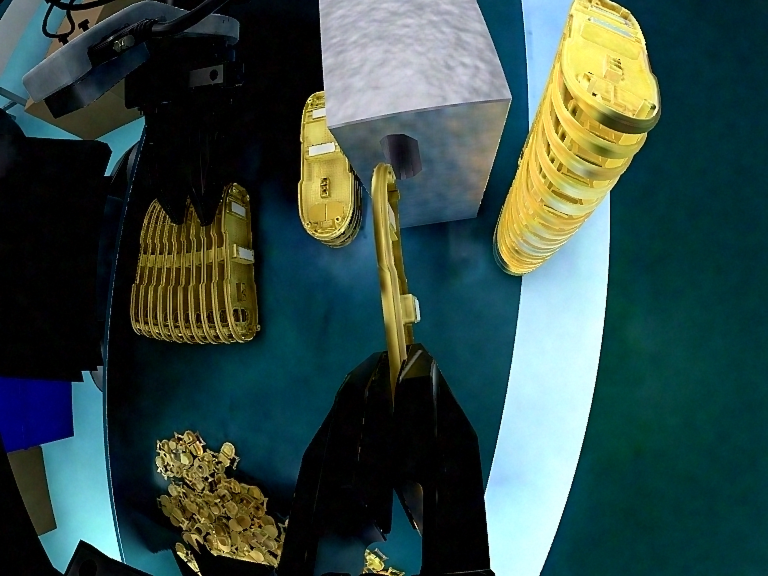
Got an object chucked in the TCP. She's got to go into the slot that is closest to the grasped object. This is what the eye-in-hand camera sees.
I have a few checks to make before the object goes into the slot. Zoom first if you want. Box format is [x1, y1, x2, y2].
[250, 90, 580, 420]
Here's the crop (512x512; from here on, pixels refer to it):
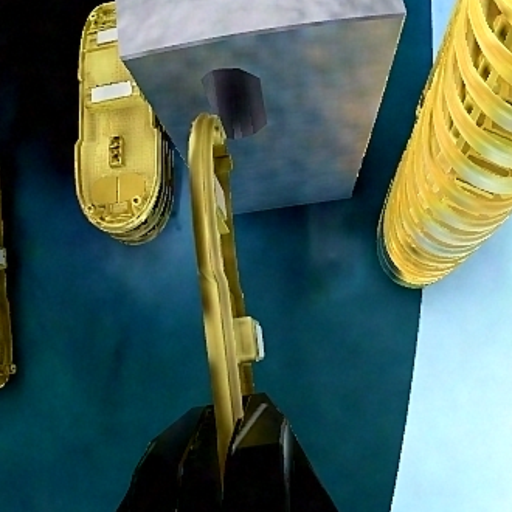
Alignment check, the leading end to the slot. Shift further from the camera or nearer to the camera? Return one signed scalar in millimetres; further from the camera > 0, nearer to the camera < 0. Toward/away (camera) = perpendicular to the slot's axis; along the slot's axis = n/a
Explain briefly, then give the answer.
Leading end at [208, 122], slot at [238, 107]
Gap along the axis ≈ 3.6 mm
Pushed straight in, it lands at [206, 107]
Its miss has a component of 4.1 px nearer to the camera
Scale that way ≈ 1.95 px/mm
Offset = 4.1 / 1.95 = 2.1 mm
So: 2.1
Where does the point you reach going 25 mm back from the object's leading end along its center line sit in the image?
[222, 236]
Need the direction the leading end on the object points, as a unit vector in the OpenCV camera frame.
[-0.11, -0.99, 0.09]
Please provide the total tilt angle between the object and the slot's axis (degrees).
1
